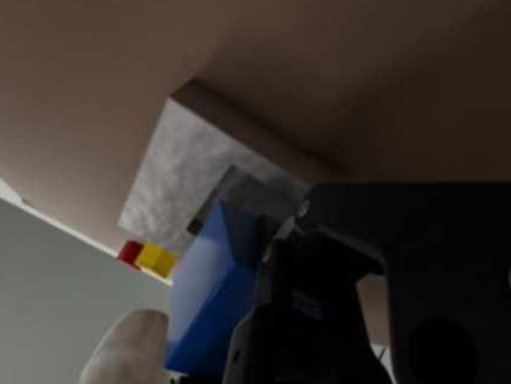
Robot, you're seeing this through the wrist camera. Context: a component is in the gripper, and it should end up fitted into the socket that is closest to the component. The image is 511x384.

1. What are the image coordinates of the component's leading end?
[237, 256]

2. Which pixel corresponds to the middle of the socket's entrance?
[249, 225]

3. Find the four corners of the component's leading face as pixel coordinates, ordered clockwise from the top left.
[219, 197], [301, 237], [252, 305], [172, 276]

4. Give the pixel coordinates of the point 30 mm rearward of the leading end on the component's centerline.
[248, 299]

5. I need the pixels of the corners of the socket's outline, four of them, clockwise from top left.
[231, 163], [324, 220], [262, 272], [185, 230]

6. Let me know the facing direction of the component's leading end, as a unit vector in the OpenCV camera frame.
[-0.14, -0.37, 0.92]

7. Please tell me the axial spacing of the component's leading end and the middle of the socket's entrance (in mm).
13.1 mm

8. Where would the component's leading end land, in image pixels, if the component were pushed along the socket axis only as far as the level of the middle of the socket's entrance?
[241, 238]

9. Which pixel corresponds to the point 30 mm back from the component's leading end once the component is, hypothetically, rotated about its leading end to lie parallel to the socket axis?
[225, 310]

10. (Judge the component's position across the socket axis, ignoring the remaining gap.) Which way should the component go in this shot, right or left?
It should go right.

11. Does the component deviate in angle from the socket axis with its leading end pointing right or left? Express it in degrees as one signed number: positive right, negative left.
-16

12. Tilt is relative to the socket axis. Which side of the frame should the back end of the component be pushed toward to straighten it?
Left

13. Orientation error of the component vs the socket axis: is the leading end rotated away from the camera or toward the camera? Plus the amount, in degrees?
away, 16°

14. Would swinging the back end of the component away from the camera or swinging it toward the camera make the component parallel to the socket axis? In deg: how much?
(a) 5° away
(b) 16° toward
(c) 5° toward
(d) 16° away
d

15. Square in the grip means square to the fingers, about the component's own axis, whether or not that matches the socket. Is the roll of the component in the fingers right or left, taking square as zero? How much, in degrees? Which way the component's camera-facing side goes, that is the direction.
right, 1°

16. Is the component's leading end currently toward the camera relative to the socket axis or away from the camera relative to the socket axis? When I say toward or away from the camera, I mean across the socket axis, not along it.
away

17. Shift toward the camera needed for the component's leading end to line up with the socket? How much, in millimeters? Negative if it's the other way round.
+11.0
